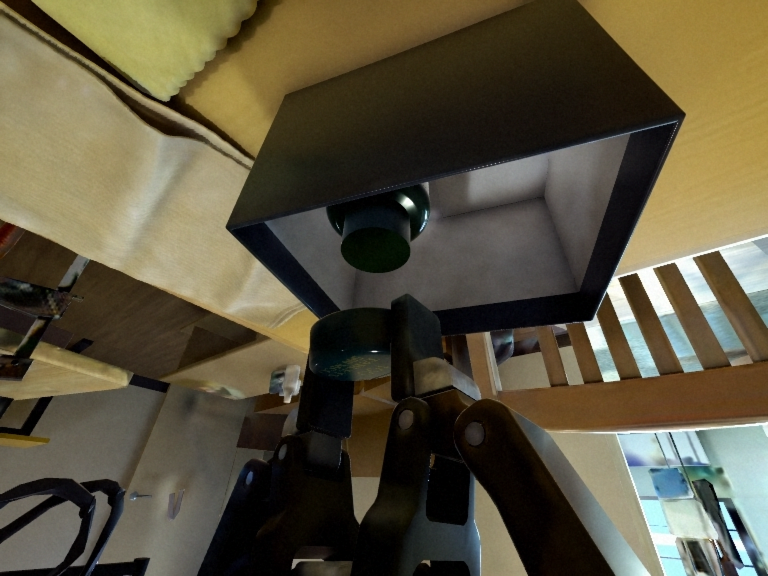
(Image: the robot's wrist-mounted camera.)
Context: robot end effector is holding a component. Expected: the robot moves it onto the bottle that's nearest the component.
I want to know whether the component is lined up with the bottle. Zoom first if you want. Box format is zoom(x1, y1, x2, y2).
zoom(220, 180, 450, 410)
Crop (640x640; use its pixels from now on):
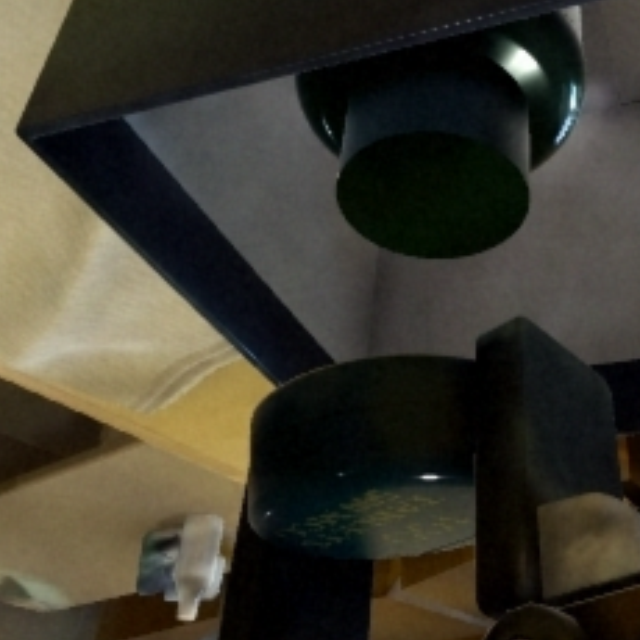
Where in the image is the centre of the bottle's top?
[432, 201]
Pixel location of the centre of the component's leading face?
[393, 414]
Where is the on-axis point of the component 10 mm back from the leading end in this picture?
[398, 482]
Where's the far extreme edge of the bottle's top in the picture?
[427, 259]
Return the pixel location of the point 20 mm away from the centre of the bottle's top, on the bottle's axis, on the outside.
[425, 306]
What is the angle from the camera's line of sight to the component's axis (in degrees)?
68
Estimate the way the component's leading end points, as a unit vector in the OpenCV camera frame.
[-0.11, -0.86, 0.49]
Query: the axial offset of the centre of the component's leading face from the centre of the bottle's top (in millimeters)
35
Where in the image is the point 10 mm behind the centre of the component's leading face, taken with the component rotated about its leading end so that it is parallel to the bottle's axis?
[387, 481]
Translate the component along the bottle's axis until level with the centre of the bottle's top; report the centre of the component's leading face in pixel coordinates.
[409, 220]
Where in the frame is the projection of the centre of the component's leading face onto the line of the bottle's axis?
[419, 398]
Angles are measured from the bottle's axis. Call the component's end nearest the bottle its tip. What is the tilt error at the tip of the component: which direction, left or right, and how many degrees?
Left, 9°
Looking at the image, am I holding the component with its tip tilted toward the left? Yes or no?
Yes
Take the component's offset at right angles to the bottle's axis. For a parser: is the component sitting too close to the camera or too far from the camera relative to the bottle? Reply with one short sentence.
It is too far from the camera.
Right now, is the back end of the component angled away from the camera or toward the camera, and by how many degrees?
Away from the camera, 4 degrees
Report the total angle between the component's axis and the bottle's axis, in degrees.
9
